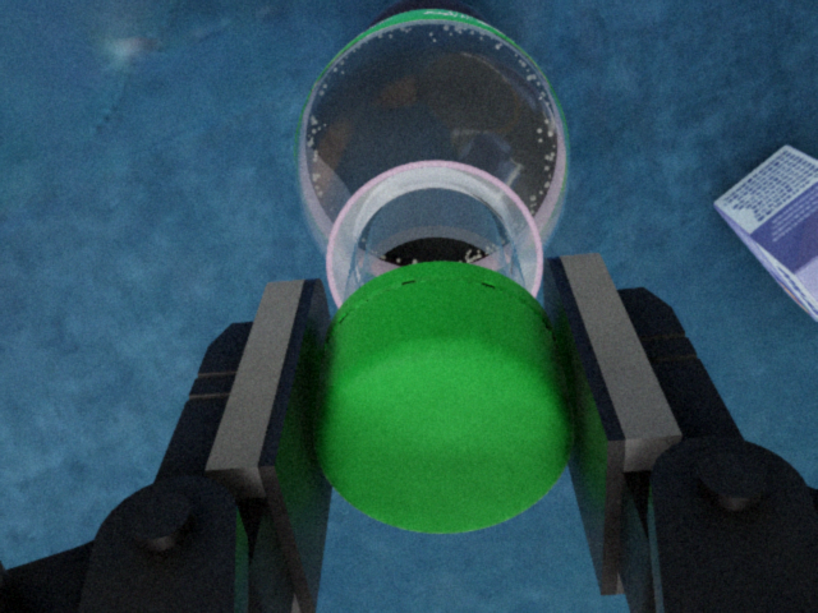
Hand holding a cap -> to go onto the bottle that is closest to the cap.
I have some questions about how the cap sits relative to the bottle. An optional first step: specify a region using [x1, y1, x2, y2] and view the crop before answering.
[280, 170, 690, 580]
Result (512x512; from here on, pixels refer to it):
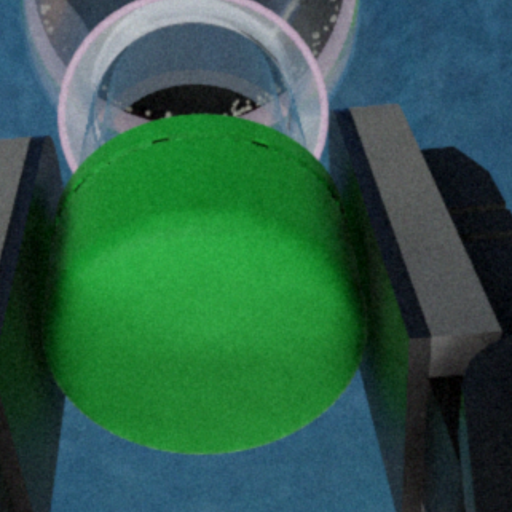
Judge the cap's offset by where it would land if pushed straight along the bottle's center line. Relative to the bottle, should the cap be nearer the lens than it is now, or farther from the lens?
Nearer
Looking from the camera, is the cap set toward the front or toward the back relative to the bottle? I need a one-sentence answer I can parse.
It is set toward the back.
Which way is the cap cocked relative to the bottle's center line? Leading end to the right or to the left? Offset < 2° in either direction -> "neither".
neither
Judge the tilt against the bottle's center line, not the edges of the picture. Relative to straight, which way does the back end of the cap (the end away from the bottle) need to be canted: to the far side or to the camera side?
Camera side
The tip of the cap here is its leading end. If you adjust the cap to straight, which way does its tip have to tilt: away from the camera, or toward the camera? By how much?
Away from the camera, 9 degrees
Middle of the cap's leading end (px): [199, 239]
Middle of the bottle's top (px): [194, 180]
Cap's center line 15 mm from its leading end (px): [204, 339]
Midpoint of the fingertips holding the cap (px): [199, 227]
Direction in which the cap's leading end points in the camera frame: [0.01, -0.55, 0.83]
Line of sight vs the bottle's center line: 25°
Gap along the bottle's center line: 4 mm
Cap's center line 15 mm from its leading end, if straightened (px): [202, 319]
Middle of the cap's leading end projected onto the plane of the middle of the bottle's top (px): [198, 221]
